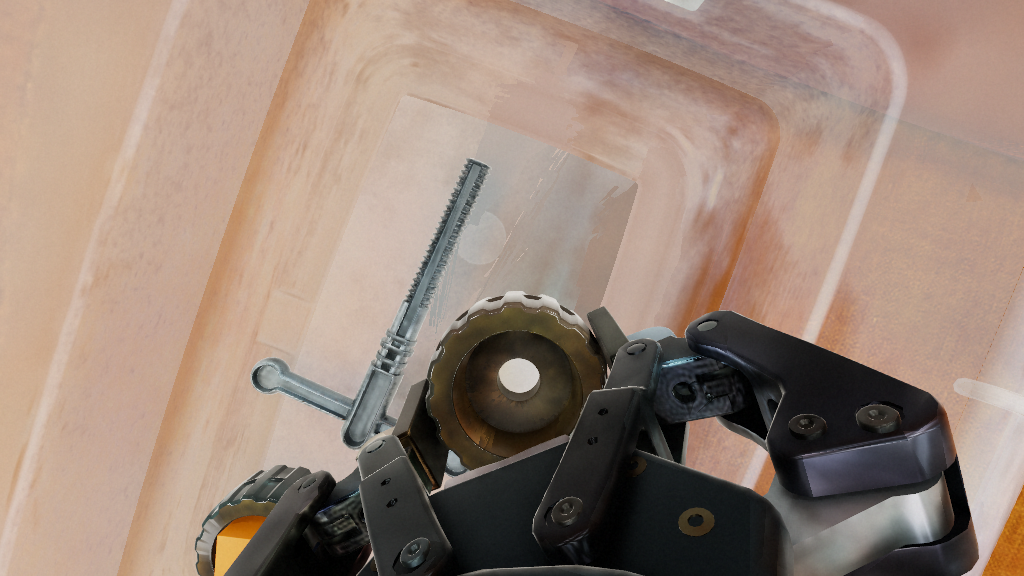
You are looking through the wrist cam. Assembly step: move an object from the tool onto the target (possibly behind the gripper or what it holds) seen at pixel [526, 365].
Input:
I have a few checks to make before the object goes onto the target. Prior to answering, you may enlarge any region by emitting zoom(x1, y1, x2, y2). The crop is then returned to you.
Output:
zoom(420, 250, 640, 470)
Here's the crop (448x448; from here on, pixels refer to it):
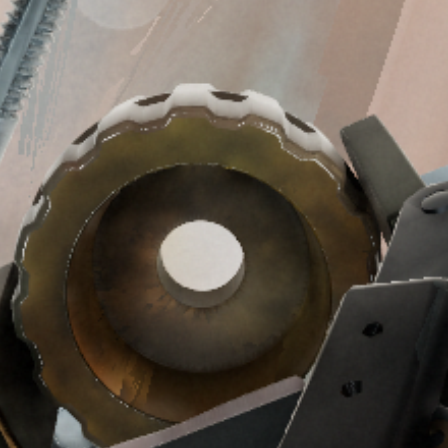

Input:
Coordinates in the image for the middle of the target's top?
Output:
(217, 235)

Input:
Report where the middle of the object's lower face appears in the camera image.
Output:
(202, 248)

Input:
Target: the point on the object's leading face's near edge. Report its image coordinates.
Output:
(226, 84)

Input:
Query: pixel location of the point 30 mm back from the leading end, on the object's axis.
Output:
(198, 293)

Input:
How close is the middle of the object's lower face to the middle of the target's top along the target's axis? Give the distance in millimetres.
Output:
9.1 mm

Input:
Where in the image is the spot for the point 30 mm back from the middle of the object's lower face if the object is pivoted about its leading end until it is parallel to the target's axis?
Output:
(192, 304)

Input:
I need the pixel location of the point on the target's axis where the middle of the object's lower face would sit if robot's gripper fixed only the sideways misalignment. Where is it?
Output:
(215, 248)

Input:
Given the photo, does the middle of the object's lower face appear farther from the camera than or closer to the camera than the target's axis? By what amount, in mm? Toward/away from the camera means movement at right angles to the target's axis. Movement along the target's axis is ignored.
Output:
farther, 0.5 mm

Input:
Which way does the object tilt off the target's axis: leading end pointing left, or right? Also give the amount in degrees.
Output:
left, 1 degree

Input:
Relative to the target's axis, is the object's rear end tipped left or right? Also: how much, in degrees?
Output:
right, 1 degree

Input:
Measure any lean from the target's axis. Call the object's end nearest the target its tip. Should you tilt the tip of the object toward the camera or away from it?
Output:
toward

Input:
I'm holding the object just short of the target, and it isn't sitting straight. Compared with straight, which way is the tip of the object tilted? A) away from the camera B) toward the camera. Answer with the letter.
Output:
A
